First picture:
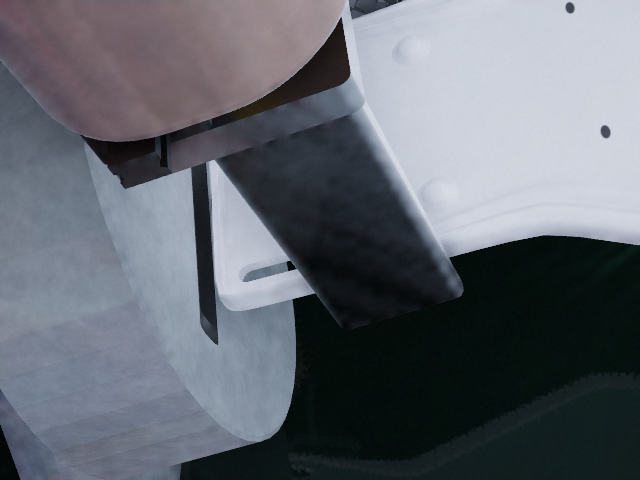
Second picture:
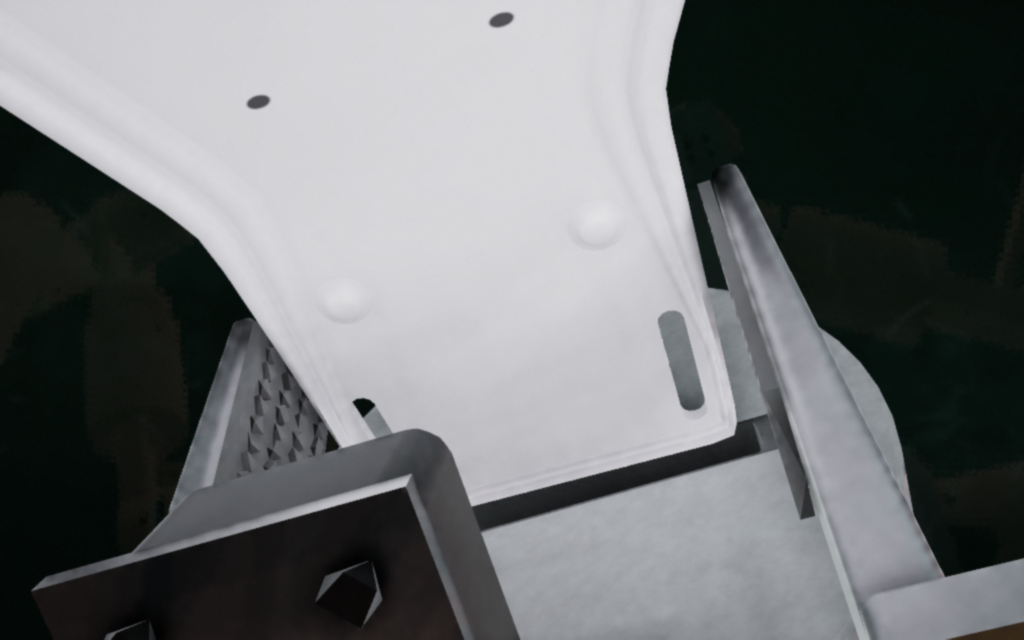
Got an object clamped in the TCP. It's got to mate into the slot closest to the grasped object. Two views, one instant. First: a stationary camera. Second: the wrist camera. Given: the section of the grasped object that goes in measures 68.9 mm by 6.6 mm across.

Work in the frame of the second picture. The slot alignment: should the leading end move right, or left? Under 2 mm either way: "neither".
neither
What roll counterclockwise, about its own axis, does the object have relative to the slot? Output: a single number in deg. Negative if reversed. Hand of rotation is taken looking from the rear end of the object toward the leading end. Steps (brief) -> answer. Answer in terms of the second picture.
Across its leading end, its midline runs from (398,514) to (733,427)
Matched to the slot, that would run from (398,518) to (732,424)
So it's rolled about 1° clockwise
=> -1
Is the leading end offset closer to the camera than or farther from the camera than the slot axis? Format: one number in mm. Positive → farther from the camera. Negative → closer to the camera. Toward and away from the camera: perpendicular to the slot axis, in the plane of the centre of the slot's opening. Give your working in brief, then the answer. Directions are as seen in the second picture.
The second picture: leading end at (561,472), slot at (571,488)
The first picture: leading end at (214,187), slot at (200,189)
Let g be the gap along the axis, d the offset away from the second picture's camera, and s the offset to the right in the second picture
s ≈ -0.5 mm
In the second picture it looks 3.4 mm out along the axis: 0.7 g + 0.71 d = 3.4
In the first picture it looks 3.1 mm out along the axis: 0.95 g + 0.27 d - 0.14 s = 3.1
Solving: g = 2.5 mm, d = 2.3 mm
=> 2.3
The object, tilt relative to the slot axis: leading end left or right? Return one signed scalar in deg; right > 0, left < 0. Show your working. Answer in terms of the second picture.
Leading end at (561,472)
50 mm back along its center line: (467,261)
If it were straight, that would be at (465,262)
The difference has a component of 2.4 px right
At about 6.38 px/mm, that's 2.4 / 6.38 = 0.4 mm
Its rear end leans asin(0.4 / 50) = 0° that way
=> 0
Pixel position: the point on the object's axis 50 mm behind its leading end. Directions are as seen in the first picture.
(424,121)
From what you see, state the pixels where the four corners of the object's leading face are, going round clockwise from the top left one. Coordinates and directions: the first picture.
(203,75), (214,92), (226,313), (213,297)
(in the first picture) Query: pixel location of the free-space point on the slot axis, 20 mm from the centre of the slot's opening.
(282,162)
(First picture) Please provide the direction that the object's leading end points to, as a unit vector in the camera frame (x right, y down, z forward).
[-0.93, 0.28, 0.24]
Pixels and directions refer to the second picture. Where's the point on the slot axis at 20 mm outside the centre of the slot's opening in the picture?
(537,413)
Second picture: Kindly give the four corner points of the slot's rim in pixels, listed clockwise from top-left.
(394,523), (754,419), (765,450), (393,555)
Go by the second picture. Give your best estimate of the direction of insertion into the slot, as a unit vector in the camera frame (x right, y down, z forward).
[0.33, 0.74, 0.59]
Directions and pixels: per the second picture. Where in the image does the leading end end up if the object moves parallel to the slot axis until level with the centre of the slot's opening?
(565,481)
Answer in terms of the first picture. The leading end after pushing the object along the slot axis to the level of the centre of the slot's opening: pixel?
(204,190)
